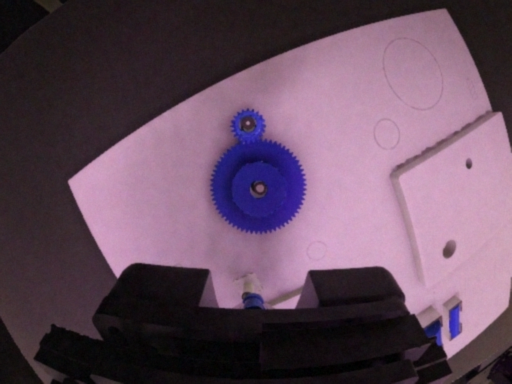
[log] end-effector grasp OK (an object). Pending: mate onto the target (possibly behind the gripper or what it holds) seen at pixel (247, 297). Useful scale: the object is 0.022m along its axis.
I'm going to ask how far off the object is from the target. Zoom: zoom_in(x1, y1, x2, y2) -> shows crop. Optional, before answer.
zoom_in(200, 250, 300, 350)
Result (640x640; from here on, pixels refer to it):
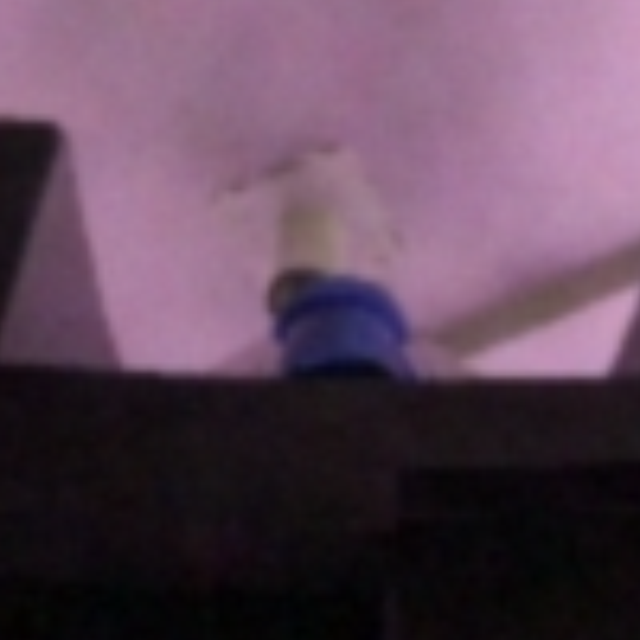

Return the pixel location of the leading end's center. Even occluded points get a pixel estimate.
(339, 330)

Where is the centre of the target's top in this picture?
(304, 302)

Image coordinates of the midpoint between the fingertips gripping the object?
(333, 372)

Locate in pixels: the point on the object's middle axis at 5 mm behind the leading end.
(339, 355)

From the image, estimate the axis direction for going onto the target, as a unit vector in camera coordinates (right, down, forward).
[0.00, -0.14, 0.99]

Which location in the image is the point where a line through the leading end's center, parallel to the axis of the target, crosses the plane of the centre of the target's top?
(340, 315)
